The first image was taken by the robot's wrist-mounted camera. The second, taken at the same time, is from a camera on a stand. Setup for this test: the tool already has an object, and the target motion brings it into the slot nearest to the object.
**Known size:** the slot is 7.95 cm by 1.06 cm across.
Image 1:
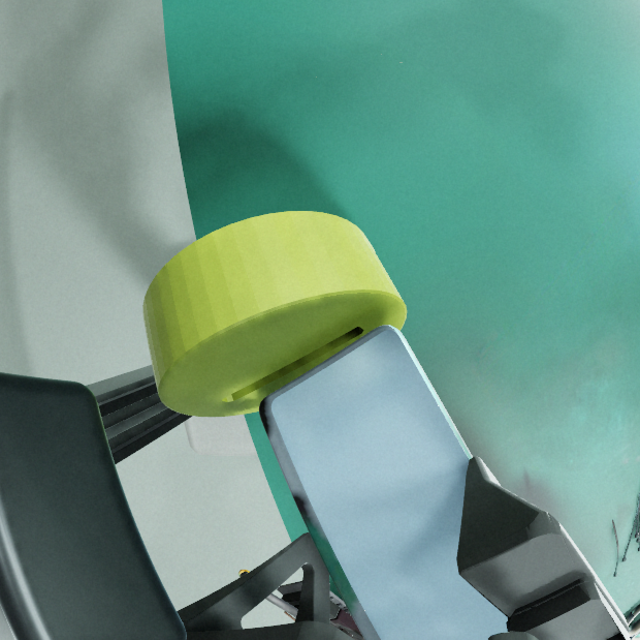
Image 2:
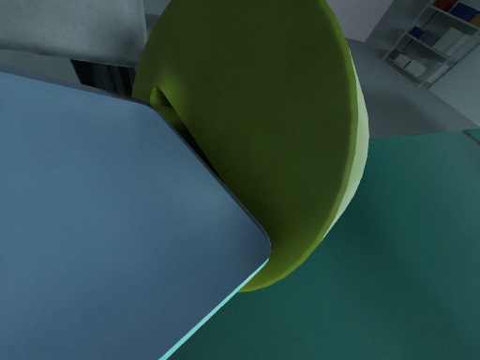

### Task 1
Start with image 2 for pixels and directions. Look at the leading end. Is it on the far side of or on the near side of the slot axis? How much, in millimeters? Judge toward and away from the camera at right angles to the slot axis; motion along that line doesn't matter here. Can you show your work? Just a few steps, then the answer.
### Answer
Image 2: leading end at (196,162), slot at (186,145)
Image 1: leading end at (319,365), slot at (289,368)
Let g be the gap along the axis, d the offset away from image 2's camera, and s the offset downward in image 2
s ≈ 6.6 mm
In image 2 it looks -3.5 mm out along the axis: 0.81 g + 0.58 d - 0.03 s = -3.5
In image 1 it looks 13.2 mm across the axis (right is positive): -0.44 d + 0.9 s = 13.2
Solving: g = 7.7 mm, d = -16.5 mm
Final answer: 16.5 mm to the near side

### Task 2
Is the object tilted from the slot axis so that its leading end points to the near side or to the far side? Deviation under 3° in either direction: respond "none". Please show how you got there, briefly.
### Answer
Leading end at (196,162)
30 mm back along its center line: (87,165)
If it were straight, that would be at (86,164)
The difference has a component of 0.7 px to the near side
At about 1.29 px/mm, that's 0.7 / 1.29 = 0.5 mm
Its back end leans asin(0.5 / 30) = 1° that way, so its leading end points to the far side
Final answer: none

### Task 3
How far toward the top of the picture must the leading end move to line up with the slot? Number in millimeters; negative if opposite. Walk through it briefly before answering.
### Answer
Leading end at (196,162), slot at (186,145)
Gap along the axis ≈ 7.7 mm
Pushed straight in, it lands at (213,162)
Its miss has a component of 16.5 px toward the bottom of the picture
Scale that way ≈ 2.48 px/mm
Offset = 16.5 / 2.48 = 6.7 mm
Final answer: 6.7

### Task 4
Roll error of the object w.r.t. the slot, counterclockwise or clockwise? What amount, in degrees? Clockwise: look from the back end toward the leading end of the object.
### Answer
8° counterclockwise
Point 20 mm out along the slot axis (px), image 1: (304,406)
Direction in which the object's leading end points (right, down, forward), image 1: [-0.41, -0.73, 0.55]
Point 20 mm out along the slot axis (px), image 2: (137,141)
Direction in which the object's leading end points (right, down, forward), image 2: [0.60, -0.10, 0.79]
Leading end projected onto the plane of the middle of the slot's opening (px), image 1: (313,350)

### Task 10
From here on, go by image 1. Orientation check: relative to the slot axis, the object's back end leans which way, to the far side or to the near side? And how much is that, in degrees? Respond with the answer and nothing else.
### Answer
1° to the near side
